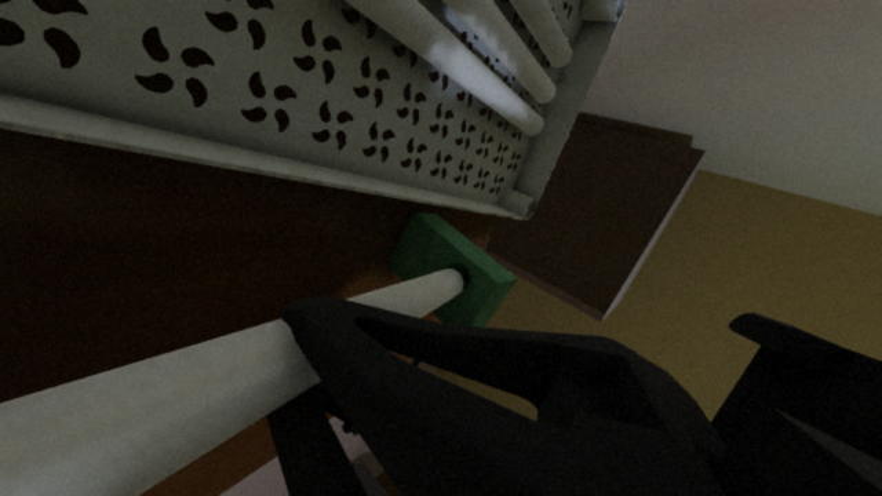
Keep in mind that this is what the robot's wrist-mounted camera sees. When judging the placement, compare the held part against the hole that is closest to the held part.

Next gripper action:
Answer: Tilt the held part's back end 4° up in the image and 17° farther from the camera, pivoting on its leading end. Shift the held part 0.26 cm up in the image and 0.24 cm closer to the camera. Then push it straight in.
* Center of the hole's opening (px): [457, 277]
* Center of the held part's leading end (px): [449, 282]
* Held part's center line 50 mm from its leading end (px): [417, 297]
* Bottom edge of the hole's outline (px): [459, 292]
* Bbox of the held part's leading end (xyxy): [436, 268, 463, 297]
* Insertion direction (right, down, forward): [0.59, -0.02, 0.81]
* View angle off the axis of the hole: 34°
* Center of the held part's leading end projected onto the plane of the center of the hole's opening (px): [454, 281]
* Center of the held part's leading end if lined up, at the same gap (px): [452, 278]
